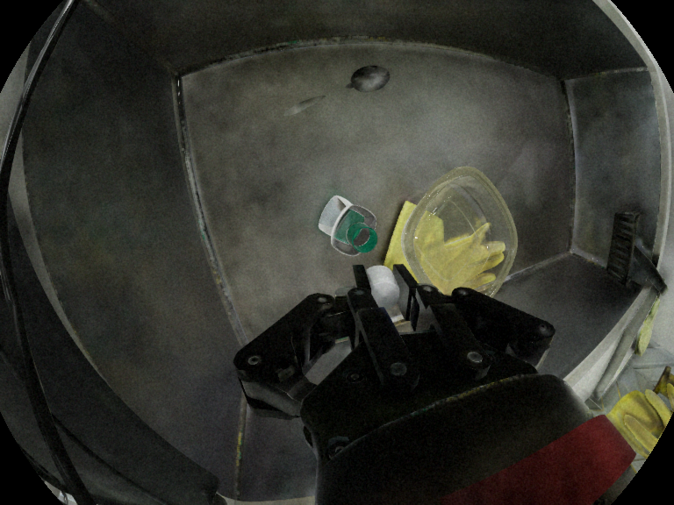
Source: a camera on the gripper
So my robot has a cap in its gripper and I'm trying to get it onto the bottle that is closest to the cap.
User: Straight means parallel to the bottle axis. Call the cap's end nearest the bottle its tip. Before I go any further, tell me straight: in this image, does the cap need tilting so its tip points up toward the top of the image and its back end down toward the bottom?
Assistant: No

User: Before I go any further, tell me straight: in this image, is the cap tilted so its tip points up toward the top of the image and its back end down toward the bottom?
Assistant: Yes

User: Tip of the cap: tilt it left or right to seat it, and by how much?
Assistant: Left by 8°

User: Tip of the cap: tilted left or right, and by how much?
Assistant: Right by 8°

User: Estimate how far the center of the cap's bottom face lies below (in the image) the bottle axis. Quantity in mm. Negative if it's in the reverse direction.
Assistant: 19.3

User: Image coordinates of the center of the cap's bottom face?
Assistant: [376, 280]

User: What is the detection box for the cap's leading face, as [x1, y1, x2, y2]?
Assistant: [359, 265, 393, 293]

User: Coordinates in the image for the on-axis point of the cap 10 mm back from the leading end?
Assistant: [379, 288]

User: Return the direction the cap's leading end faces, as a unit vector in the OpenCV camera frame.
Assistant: [-0.06, -0.47, 0.88]

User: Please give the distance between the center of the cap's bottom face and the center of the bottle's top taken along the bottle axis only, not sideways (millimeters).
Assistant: 31.5

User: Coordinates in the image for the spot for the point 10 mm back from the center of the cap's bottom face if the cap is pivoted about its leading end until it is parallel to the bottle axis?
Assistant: [382, 286]

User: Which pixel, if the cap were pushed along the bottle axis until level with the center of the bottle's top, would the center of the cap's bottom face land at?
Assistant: [363, 264]
